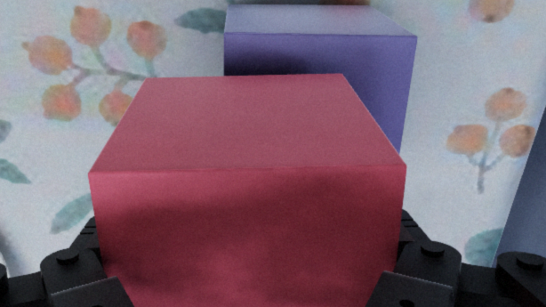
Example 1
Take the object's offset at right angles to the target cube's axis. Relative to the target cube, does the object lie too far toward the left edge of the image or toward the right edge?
It lies too far toward the left edge.

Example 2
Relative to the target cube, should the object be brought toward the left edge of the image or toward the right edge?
It should be brought toward the right edge.

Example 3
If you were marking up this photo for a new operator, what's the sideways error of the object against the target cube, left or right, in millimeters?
Left, 28.6 mm

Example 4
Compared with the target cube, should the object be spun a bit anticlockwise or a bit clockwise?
clockwise

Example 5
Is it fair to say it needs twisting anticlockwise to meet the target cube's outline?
No

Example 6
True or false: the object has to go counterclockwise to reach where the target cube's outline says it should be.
False.

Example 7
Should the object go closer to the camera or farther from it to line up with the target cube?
Closer

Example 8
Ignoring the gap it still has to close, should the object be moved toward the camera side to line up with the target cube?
Yes

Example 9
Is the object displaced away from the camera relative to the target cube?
Yes
